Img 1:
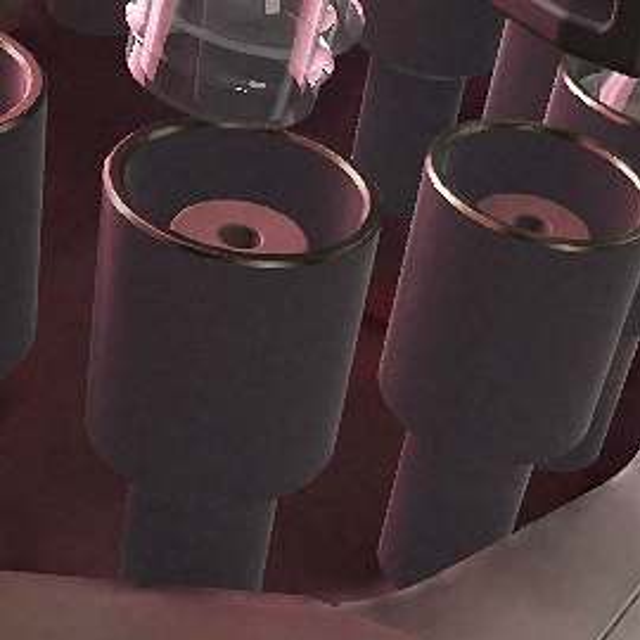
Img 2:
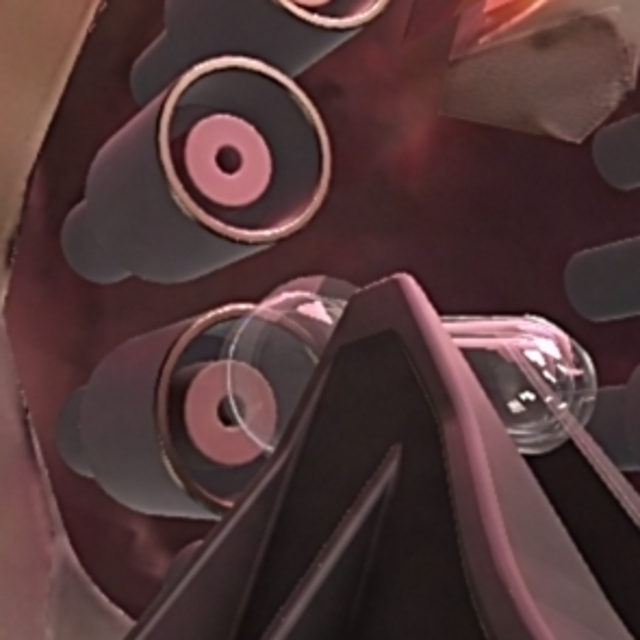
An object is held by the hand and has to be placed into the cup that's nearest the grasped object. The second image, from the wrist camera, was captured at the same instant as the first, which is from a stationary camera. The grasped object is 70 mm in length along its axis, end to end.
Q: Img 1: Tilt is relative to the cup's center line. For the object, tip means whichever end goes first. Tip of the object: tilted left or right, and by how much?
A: Left by 6°
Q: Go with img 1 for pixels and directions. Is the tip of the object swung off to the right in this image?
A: No.
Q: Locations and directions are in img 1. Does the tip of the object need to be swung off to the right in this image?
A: Yes.
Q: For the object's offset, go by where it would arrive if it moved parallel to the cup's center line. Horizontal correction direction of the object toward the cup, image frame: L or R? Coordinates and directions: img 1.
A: R
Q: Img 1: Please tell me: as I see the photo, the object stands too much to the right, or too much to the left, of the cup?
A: Too much to the left
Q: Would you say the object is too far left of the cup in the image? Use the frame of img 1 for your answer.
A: Yes
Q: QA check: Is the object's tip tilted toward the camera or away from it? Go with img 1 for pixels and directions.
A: The tip is tilted 2° away from the camera.
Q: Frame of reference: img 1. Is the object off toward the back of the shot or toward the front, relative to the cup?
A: Toward the front
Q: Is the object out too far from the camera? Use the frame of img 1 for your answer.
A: No
